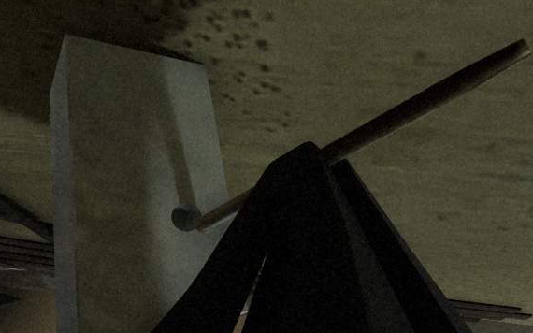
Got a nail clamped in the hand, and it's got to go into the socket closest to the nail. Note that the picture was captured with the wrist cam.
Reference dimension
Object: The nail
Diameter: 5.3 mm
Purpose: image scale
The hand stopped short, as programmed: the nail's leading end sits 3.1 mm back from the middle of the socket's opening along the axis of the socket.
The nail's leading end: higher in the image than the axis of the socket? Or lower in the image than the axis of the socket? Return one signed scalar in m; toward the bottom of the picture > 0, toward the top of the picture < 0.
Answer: 0.0028

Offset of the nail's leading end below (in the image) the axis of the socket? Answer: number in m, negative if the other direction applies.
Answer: 0.0028

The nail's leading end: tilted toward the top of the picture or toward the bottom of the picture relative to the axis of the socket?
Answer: Down

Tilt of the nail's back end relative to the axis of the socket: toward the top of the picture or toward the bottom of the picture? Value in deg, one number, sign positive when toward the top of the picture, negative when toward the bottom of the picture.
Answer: 9

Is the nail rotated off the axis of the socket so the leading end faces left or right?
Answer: Left

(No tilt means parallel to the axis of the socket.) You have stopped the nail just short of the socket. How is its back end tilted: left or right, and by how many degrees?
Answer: Right, 11°
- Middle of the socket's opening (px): [187, 216]
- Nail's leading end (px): [200, 225]
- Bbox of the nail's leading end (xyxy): [192, 217, 208, 234]
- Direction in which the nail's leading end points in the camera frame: [-0.80, 0.43, 0.43]
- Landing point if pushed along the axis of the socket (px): [196, 228]
